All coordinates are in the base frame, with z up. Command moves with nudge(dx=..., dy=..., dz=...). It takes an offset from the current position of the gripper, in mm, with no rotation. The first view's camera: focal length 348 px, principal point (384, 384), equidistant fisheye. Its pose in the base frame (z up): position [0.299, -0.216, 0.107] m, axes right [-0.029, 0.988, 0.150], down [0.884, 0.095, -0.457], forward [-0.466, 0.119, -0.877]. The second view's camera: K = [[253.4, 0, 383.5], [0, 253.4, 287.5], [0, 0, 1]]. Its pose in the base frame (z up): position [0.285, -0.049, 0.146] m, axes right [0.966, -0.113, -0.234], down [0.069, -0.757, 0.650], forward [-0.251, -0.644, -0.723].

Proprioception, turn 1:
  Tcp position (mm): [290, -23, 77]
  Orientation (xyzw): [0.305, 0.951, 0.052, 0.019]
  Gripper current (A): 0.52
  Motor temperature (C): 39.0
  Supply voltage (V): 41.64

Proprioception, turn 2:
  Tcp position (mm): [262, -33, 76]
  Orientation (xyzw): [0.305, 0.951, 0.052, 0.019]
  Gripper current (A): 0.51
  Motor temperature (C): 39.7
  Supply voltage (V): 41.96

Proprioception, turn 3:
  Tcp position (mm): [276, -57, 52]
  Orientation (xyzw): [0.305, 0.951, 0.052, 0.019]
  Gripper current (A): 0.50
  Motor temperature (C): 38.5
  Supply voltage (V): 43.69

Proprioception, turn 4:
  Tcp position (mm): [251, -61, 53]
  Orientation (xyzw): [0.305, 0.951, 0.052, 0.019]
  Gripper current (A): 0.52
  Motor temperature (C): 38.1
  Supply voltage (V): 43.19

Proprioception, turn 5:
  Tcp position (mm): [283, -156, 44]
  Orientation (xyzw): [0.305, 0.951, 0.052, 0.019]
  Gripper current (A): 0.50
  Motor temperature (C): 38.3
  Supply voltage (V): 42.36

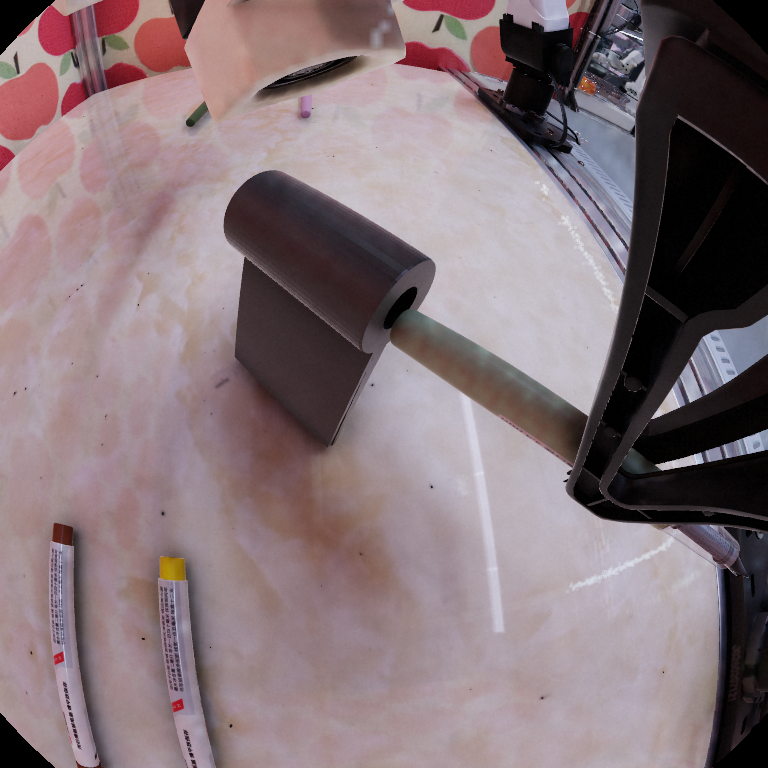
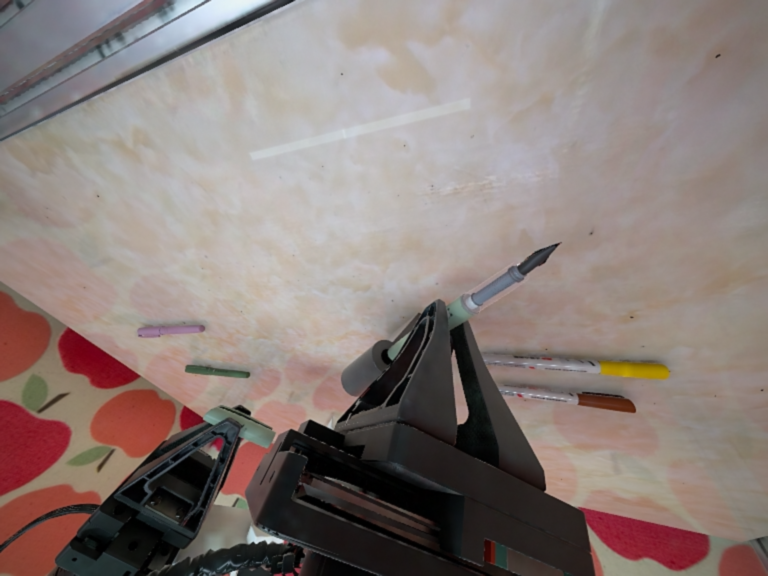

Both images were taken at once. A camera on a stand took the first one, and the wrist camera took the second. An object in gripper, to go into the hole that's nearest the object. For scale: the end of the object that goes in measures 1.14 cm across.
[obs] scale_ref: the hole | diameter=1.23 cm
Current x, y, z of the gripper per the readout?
[283, -156, 44]

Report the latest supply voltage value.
42.36 V

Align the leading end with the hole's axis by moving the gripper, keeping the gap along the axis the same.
nudge(dx=-2, dy=1, dz=3)
